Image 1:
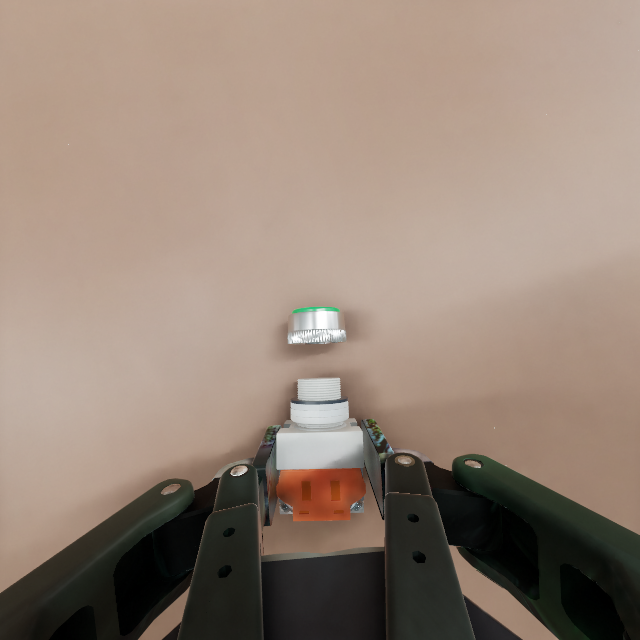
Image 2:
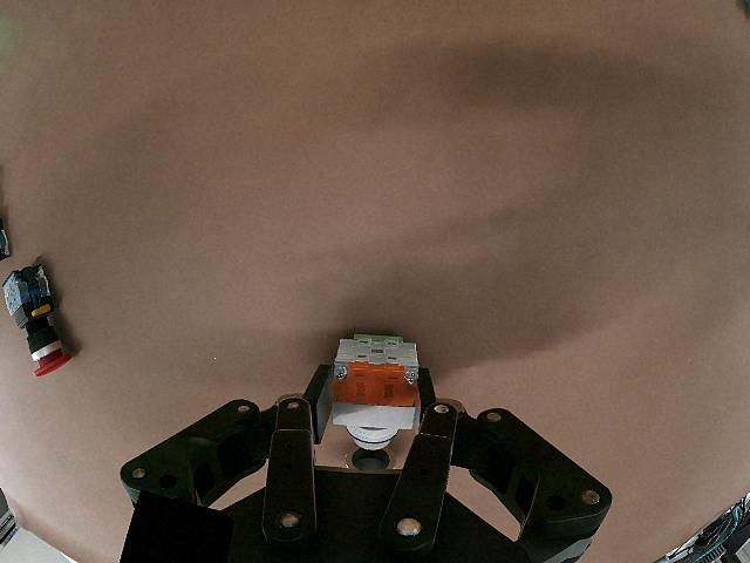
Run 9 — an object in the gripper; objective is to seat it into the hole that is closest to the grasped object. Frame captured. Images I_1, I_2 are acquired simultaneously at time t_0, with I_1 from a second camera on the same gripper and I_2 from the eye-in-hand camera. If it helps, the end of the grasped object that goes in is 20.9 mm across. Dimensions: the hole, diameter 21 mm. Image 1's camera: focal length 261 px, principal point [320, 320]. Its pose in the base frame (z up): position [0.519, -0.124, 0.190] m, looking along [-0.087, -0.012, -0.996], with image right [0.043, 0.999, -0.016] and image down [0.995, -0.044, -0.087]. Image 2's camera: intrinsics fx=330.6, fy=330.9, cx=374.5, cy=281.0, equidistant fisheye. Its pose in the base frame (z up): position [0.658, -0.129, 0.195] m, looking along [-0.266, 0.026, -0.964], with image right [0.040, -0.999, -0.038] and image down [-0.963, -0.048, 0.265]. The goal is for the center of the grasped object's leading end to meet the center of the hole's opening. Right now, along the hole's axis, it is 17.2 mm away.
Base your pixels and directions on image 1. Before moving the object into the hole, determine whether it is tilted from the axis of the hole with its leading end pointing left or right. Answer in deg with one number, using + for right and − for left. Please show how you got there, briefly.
Leading end at [318, 378]
50 mm back along its center line: [321, 491]
If it were straight, that would be at [323, 487]
The difference has a component of 1.6 px left
At about 2.16 px/mm, that's 1.6 / 2.16 = 0.7 mm
Its rear end leans asin(0.7 / 50) = 1° that way, so its leading end points right
Answer: 1

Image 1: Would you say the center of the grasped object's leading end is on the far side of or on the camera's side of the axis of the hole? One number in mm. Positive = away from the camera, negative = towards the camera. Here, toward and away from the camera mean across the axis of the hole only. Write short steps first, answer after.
Image 1: leading end at [318, 378], hole at [317, 343]
Image 2: leading end at [371, 435], hole at [370, 459]
Let g be the gap along the axis, d the offset away from image 1's camera, and s the offset to the right in image 1
s ≈ 0.1 mm
In image 1 it looks 17.2 mm out along the axis: 1.0 g + 0.02 d = 17.2
In image 2 it looks 12.9 mm out along the axis: 0.68 g + 0.74 d + 0.03 s = 12.9
Solving: g = 17.2 mm, d = 1.7 mm
Answer: 1.7

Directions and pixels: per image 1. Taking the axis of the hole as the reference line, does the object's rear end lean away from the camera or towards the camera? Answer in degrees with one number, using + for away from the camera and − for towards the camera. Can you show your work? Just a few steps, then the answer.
Leading end at [318, 378]
50 mm back along its center line: [321, 491]
If it were straight, that would be at [323, 487]
The difference has a component of 4.3 px towards the camera
At about 1.16 px/mm, that's 4.3 / 1.16 = 3.7 mm
Its rear end leans asin(3.7 / 50) = 4° that way, so its leading end points away from the camera
Answer: -4
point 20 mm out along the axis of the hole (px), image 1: [318, 385]
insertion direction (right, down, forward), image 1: [-0.04, -0.99, 0.11]
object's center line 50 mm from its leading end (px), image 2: [376, 360]
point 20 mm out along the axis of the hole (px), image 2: [372, 434]
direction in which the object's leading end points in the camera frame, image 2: [-0.05, 0.93, 0.36]
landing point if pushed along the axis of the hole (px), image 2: [370, 457]
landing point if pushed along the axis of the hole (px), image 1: [317, 343]
